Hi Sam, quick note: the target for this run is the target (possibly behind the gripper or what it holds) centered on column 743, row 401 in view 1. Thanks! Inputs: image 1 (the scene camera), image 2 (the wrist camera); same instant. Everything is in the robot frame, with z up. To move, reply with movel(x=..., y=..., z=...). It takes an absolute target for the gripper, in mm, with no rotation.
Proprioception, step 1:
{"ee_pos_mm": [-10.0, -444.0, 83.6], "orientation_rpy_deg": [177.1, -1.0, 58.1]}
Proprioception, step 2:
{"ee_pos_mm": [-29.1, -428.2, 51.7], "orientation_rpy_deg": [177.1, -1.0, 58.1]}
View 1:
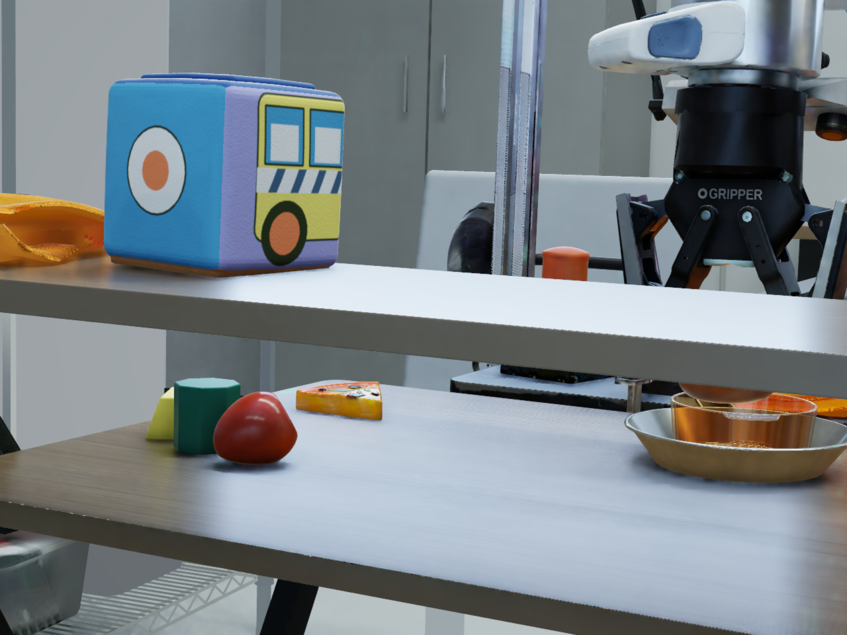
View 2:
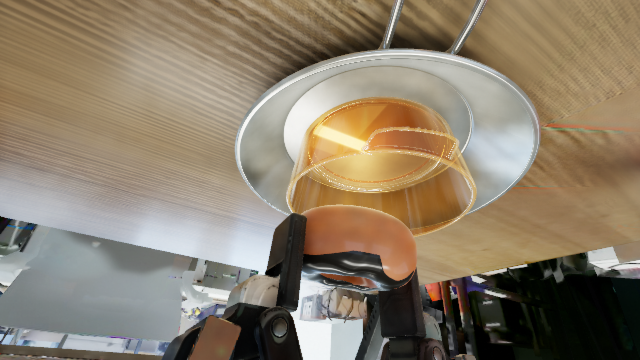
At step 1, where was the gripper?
[-10.0, -444.0, 83.6]

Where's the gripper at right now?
[-29.1, -428.2, 51.7]
